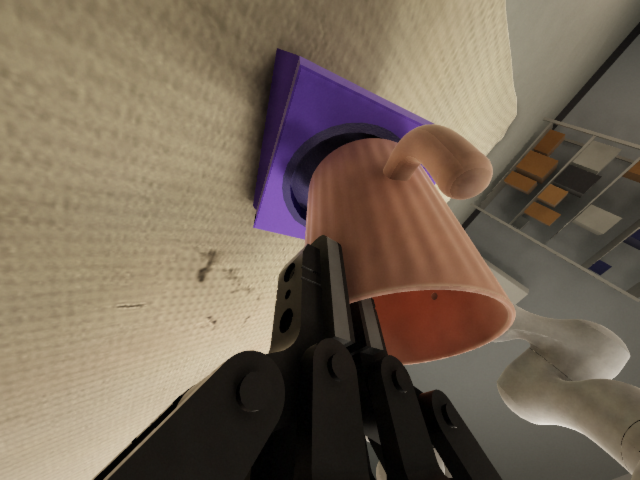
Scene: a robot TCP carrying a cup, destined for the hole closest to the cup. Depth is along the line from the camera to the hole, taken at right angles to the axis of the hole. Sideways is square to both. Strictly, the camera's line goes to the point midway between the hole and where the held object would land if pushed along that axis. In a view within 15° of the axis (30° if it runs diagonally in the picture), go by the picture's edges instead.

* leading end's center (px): (363,192)
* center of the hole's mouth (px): (347,191)
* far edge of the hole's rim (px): (360,229)
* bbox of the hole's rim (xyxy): [290, 132, 406, 231]
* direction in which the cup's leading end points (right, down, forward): [-0.02, -0.74, 0.68]
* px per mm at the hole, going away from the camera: 1.2
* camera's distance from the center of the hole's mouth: 16.7 cm
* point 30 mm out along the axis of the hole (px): (355,220)
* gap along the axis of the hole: 5.7 mm
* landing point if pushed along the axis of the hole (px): (362,187)
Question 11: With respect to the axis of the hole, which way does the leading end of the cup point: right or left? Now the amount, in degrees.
right, 3 degrees
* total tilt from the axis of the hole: 3 degrees
